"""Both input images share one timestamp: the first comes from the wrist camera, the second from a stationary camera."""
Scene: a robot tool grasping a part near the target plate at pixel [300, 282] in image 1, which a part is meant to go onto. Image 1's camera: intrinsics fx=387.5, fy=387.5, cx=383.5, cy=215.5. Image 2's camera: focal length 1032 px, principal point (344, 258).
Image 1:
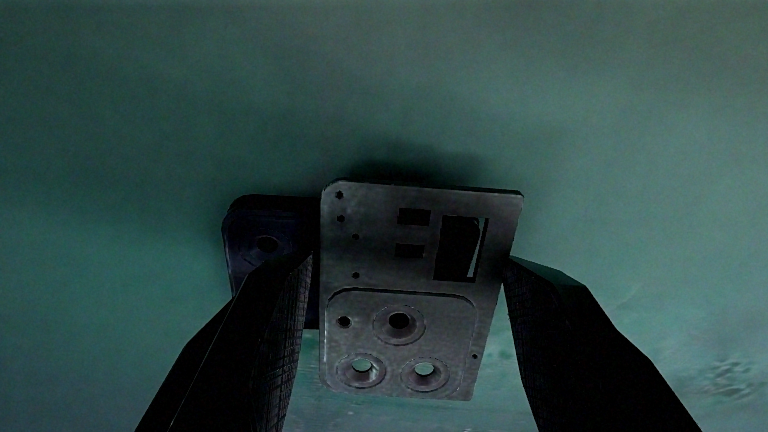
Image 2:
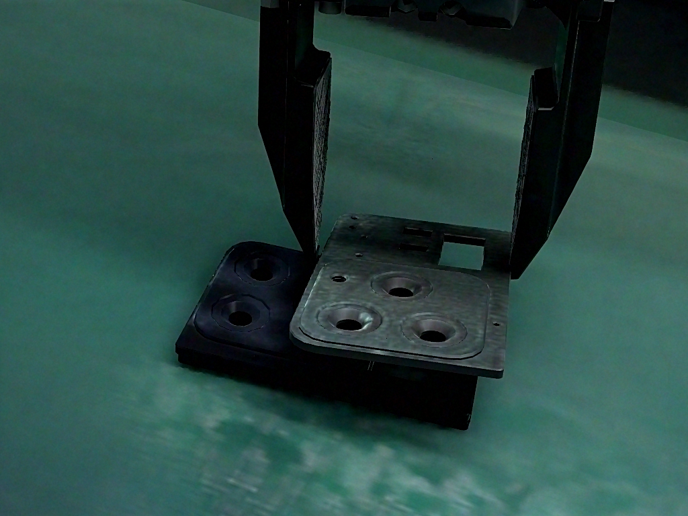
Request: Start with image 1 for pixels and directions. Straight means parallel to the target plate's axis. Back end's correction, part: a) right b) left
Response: a
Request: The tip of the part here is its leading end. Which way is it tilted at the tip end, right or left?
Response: right
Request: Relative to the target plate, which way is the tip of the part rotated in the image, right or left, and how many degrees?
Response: Right, 5 degrees
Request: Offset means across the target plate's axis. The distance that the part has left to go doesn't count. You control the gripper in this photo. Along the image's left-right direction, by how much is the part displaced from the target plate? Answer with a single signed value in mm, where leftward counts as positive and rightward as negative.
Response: -31.8 mm
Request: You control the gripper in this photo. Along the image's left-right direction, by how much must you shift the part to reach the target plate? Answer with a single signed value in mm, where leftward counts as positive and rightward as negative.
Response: +31.8 mm
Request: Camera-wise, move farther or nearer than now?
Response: Farther
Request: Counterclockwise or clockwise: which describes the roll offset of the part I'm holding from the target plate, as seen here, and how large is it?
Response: Counterclockwise, 2°.
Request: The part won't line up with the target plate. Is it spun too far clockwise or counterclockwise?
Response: It's spun 2° too far counterclockwise.
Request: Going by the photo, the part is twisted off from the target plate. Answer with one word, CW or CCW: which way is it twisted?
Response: CCW
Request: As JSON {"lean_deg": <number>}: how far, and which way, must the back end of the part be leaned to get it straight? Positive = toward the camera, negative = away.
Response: {"lean_deg": -9}
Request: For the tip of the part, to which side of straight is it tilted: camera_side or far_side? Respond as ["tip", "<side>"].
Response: ["tip", "far_side"]
